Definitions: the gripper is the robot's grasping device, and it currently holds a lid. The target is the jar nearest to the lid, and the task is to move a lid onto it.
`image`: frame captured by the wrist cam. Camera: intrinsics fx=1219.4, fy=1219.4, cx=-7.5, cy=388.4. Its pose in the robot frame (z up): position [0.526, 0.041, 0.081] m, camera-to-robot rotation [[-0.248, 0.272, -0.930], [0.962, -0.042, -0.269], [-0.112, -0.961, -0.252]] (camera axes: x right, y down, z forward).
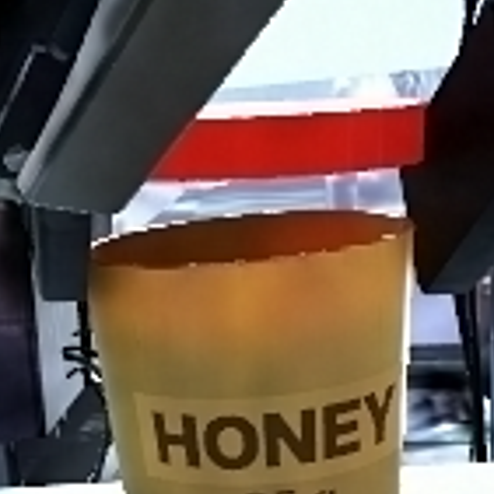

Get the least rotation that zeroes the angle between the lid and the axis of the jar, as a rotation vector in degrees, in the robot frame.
[3, 1, 0]
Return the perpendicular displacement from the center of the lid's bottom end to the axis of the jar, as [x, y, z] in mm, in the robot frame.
[7.1, 0.2, 0.0]
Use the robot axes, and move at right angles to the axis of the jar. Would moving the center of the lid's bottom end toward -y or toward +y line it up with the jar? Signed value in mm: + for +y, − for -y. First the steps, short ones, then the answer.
Move to the right ≈ -0.3 mm, along [-0.07, 1.00, 0.00]
Move further from the camera ≈ -7.1 mm, along [-1.00, -0.07, 0.00]
y: -0.3 × 1.0 + -7.1 × -0.07 = 0.2 mm
=> 0.2
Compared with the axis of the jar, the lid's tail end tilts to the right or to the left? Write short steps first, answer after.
Lower end at (238, 164)
10 mm back along its center line: (238, 91)
If it were straight, that would be at (234, 92)
The difference has a component of 4.3 px to the right
At about 7.34 px/mm, that's 4.3 / 7.34 = 0.6 mm
Its tail end leans asin(0.6 / 10) = 3° that way, so its lower end points to the left
=> right
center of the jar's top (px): (241, 234)
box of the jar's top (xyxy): [77, 208, 414, 265]
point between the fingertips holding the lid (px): (238, 240)
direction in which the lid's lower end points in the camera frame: [0.05, 0.97, 0.25]
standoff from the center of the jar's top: 8.8 mm
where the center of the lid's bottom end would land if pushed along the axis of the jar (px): (242, 226)
